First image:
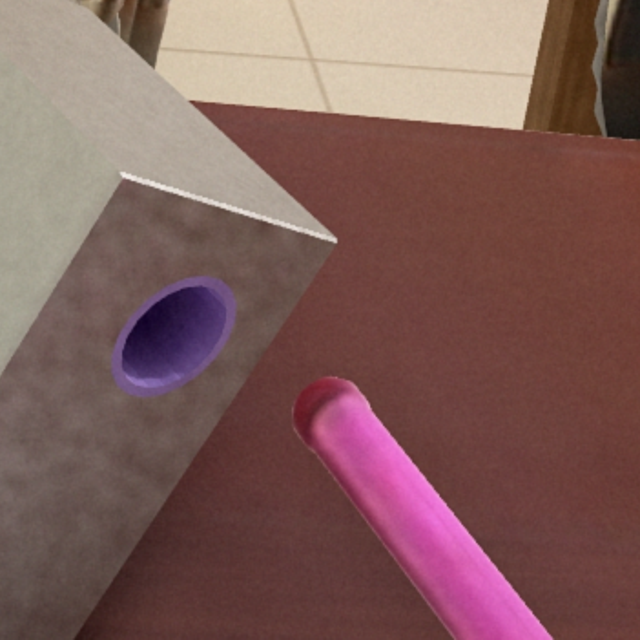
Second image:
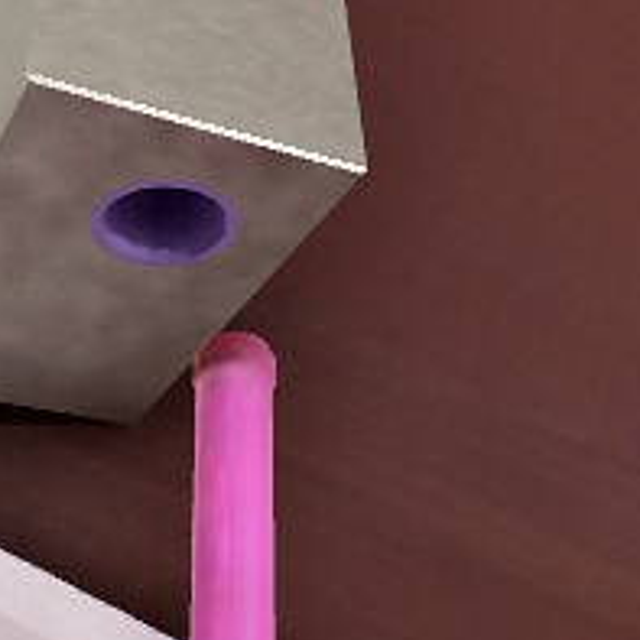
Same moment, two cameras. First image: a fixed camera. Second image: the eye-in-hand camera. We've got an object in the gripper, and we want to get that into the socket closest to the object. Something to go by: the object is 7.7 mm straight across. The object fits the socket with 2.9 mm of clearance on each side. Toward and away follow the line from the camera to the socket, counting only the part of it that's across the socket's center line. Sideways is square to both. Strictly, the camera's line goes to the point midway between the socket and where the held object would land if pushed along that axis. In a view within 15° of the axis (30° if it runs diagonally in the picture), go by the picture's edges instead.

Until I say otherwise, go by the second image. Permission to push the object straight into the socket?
No. Tilt the object's rear end 3° right and 5° toward the camera, pivoting on its leading end. Shift the object 6.7 mm left and 2.5 mm away from the camera. Then slide it straight in.
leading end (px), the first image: [316, 397]
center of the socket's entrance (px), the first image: [174, 337]
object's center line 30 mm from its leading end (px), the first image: [487, 619]
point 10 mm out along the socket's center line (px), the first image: [226, 393]
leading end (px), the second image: [234, 345]
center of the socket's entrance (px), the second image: [164, 225]
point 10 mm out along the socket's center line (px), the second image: [165, 305]
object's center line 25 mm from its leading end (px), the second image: [232, 606]
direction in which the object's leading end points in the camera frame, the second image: [0.00, -0.87, 0.49]
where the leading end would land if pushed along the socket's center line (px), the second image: [227, 209]
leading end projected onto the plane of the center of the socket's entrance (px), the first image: [229, 306]
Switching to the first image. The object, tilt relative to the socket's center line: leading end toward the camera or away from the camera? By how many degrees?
toward, 2°
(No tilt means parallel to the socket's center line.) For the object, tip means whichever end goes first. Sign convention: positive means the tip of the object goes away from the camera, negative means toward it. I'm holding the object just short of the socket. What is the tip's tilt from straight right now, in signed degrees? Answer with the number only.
-2
